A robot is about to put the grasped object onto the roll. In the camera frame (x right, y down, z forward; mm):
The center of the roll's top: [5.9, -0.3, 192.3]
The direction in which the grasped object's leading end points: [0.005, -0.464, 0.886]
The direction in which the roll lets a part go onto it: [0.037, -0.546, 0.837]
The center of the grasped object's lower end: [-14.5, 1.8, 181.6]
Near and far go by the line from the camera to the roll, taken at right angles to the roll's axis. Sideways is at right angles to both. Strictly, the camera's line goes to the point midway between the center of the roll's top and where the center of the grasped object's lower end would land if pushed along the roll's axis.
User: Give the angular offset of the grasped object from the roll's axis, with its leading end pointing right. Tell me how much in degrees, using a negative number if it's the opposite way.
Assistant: -1.3
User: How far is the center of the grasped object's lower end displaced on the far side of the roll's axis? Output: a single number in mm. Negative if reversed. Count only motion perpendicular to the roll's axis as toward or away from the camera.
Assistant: -2.2
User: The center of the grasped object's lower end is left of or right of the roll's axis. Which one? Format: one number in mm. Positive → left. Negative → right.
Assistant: 20.3
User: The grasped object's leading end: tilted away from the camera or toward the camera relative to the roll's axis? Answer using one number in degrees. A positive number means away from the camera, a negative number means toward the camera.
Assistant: 5.7
